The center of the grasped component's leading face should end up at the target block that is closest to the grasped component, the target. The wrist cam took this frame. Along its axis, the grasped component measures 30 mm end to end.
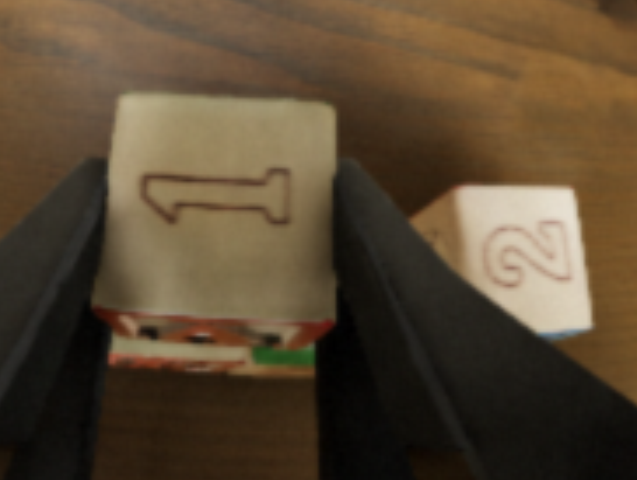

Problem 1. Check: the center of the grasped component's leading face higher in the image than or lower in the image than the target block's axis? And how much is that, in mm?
Lower, 0.3 mm
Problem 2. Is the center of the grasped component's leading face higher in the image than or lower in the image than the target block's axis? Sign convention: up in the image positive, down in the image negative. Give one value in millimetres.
-0.3
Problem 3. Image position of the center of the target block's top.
[178, 287]
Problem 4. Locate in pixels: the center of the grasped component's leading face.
[217, 256]
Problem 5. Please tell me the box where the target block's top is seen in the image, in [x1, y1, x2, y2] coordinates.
[101, 210, 249, 363]
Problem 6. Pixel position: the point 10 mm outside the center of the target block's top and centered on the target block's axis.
[185, 278]
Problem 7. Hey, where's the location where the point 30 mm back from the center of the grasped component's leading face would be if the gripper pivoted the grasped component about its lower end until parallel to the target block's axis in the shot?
[260, 202]
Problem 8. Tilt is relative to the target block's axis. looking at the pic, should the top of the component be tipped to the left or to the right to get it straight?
right
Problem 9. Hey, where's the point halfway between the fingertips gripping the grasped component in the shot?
[219, 188]
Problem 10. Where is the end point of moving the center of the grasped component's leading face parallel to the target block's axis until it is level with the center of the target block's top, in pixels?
[190, 289]
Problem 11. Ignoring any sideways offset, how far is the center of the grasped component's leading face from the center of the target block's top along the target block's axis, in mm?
Hard to tell when looking along the axis: about 19 to 34 mm. A look from the side would help.
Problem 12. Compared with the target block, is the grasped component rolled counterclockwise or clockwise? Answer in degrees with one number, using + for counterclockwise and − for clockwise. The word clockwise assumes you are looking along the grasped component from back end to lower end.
-1.7
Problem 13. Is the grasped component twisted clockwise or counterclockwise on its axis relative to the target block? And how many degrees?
Clockwise, 1.7°
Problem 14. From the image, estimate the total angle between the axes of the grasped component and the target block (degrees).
9.6°
